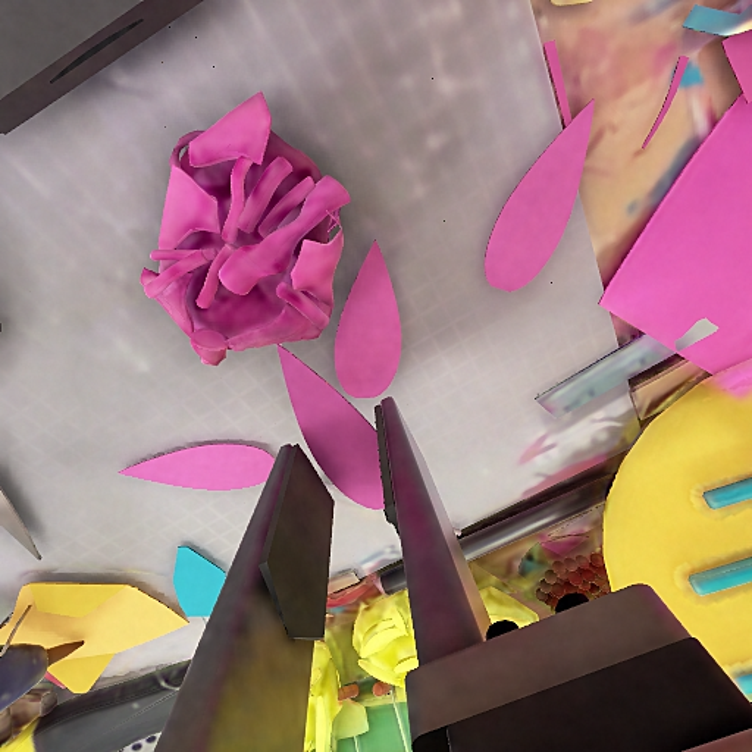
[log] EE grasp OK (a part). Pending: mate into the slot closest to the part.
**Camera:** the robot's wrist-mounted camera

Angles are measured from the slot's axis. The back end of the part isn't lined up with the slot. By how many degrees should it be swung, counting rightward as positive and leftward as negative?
-2°
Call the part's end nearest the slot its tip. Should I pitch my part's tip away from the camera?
Yes.
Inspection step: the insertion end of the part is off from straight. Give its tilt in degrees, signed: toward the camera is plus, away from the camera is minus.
5°
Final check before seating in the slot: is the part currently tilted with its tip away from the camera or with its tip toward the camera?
It is tilted with its tip 5° toward the camera.
